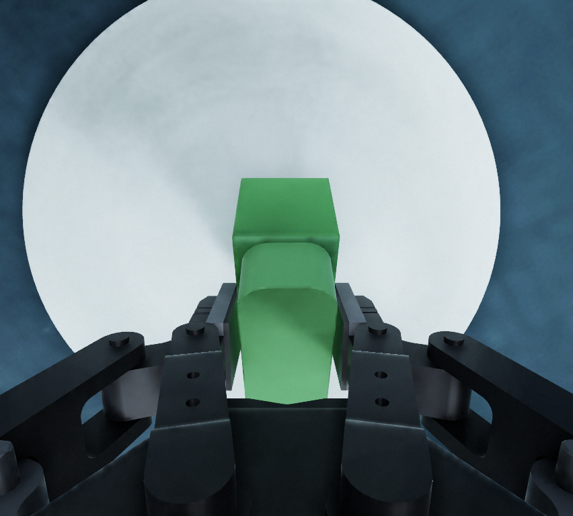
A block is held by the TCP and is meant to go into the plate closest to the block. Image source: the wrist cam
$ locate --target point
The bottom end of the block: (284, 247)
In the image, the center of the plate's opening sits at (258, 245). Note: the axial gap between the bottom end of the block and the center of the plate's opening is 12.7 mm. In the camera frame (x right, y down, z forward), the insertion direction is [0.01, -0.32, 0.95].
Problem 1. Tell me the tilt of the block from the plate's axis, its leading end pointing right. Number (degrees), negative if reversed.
-4
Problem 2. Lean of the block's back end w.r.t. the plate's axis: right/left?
right
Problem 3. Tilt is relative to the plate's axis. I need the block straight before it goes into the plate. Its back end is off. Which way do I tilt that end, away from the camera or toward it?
Toward the camera.
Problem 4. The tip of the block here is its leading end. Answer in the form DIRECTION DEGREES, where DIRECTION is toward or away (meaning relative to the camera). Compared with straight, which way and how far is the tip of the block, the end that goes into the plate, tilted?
toward 20
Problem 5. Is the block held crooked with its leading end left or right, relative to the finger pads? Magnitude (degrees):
1 deg left
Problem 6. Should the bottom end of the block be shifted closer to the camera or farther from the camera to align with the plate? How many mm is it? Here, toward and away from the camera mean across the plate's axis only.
4.6 mm farther
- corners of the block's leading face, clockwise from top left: (239, 176), (329, 176), (320, 303), (248, 304)
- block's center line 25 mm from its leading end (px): (285, 289)
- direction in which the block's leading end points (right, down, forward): [-0.01, -0.62, 0.78]
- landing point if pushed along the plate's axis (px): (285, 238)
